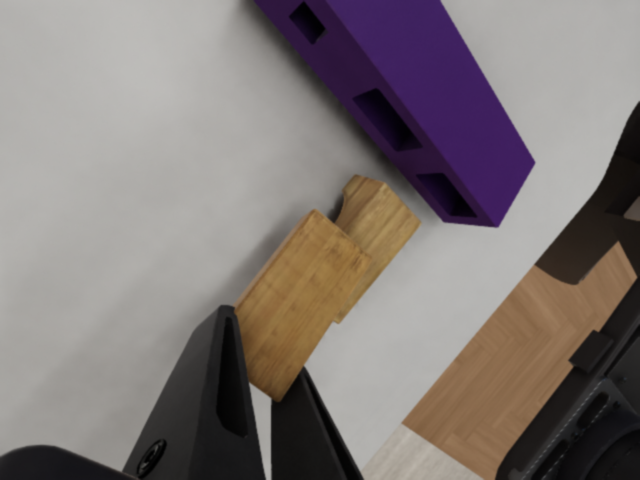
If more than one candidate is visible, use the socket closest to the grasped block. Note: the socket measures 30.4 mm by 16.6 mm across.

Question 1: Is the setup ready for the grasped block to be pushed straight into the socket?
Not yet. Swing the grasped block's rear end 7° away from the camera, pivoting on its leading end. Roll it 16° clockwise, as seen from its rear end. Shift the grasped block 9.2 mm left and 7.0 mm towards the camera. Then slide it straight in.

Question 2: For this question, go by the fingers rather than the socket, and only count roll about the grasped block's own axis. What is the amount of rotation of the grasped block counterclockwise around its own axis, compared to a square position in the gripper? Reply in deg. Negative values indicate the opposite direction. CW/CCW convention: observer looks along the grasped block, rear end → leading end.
16

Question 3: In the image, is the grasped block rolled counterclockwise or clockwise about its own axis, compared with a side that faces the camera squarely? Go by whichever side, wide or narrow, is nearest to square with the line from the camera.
Clockwise

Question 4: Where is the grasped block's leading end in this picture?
(337, 236)

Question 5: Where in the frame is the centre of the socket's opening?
(387, 122)

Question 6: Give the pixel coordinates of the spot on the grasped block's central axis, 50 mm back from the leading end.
(257, 348)

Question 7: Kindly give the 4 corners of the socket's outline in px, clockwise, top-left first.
(351, 98), (377, 87), (424, 147), (395, 151)

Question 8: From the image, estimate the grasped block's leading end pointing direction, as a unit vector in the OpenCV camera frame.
[0.56, -0.76, 0.32]

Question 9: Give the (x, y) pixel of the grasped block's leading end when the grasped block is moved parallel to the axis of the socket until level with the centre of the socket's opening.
(400, 143)

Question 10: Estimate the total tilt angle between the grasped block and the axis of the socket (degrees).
8°
